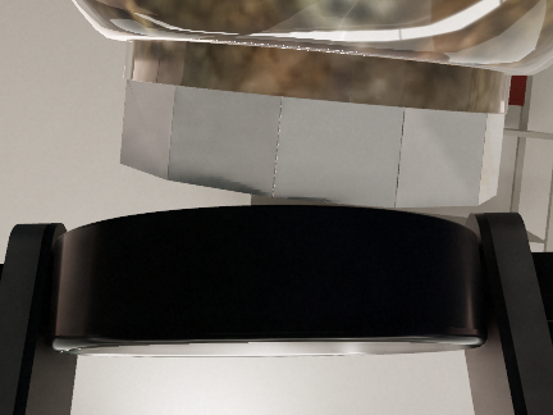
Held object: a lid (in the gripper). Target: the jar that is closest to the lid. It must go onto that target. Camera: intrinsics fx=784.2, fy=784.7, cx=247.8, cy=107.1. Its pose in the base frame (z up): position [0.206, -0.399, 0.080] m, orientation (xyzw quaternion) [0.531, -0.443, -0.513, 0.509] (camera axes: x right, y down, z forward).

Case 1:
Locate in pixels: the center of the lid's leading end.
(265, 247)

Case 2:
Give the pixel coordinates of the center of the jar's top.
(304, 173)

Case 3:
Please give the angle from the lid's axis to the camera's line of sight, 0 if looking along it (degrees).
81°

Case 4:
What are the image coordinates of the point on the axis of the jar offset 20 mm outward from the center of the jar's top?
(291, 301)

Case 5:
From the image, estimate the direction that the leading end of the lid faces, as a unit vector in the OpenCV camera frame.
[-0.01, -0.94, 0.33]

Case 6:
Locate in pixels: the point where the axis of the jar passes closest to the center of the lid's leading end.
(296, 250)

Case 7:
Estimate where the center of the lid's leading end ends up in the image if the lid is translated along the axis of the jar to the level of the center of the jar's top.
(272, 170)

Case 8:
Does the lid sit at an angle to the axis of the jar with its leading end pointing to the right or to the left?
Left

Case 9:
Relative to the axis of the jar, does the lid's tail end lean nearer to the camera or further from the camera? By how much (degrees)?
Nearer, 21°

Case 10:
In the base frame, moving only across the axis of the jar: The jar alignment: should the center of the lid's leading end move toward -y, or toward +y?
-y

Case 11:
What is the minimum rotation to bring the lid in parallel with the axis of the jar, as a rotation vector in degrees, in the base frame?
[-4, -22, 0]

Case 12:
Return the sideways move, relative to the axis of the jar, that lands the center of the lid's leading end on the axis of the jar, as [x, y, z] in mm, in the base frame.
[0.4, -4.9, 0.0]

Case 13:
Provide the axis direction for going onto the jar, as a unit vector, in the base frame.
[0.00, 0.00, -1.00]

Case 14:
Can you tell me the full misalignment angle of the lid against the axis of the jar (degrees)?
23°
